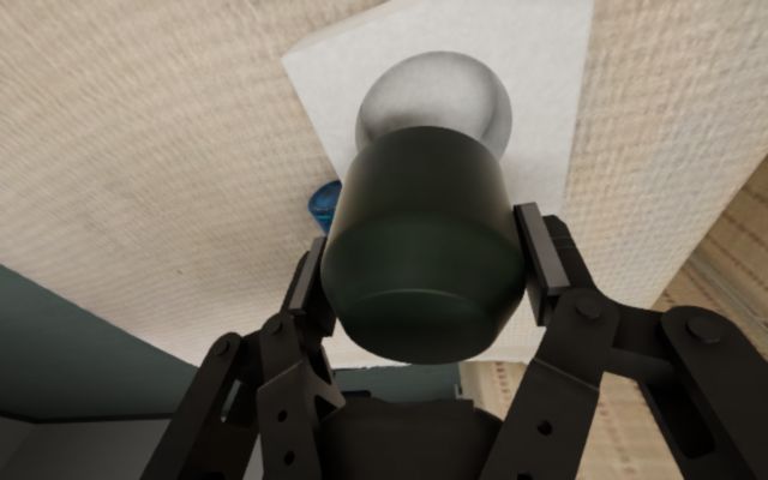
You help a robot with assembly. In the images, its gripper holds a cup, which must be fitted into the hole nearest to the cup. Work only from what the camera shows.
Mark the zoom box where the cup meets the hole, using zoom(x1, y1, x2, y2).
zoom(190, 0, 620, 430)
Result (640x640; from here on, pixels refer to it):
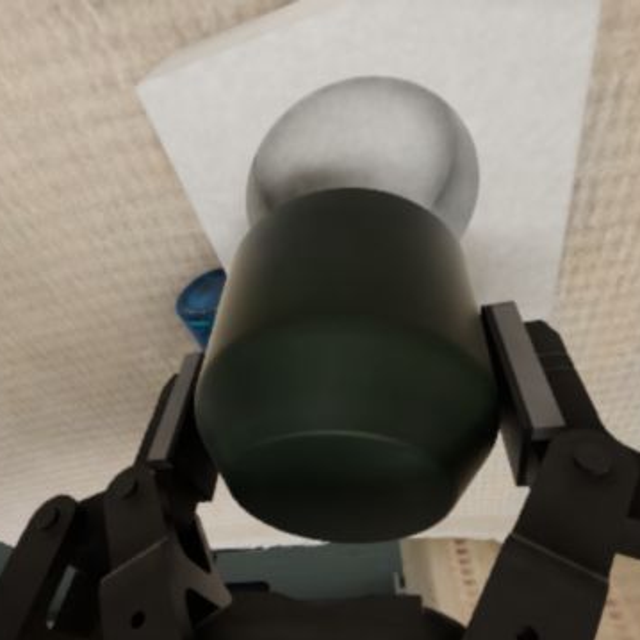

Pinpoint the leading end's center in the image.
[343, 305]

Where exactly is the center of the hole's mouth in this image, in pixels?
[358, 209]

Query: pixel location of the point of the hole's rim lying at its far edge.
[367, 299]

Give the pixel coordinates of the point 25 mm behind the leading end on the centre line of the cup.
[342, 360]

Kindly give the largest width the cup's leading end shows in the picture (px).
243 px

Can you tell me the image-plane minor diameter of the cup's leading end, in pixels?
196 px

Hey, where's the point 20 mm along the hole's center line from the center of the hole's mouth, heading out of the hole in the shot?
[363, 240]

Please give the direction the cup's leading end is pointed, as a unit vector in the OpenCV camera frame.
[0.11, -0.70, 0.70]

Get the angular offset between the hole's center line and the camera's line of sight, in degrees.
27°

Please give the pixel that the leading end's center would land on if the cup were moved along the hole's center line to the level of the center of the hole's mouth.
[339, 254]

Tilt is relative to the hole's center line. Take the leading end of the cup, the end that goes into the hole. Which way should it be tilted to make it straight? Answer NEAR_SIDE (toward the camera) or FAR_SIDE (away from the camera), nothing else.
NEAR_SIDE

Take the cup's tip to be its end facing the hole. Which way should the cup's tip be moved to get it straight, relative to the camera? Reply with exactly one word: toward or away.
toward

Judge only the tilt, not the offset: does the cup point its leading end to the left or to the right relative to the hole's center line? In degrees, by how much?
Right, 4°

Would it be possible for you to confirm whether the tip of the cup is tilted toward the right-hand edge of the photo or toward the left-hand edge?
It is tilted toward the right-hand edge.

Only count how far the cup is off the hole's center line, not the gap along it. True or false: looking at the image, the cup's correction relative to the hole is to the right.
True

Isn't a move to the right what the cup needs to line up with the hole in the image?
Yes

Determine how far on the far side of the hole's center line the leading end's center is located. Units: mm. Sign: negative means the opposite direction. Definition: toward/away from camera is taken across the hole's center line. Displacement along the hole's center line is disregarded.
16.2

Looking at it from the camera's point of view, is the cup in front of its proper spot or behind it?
behind
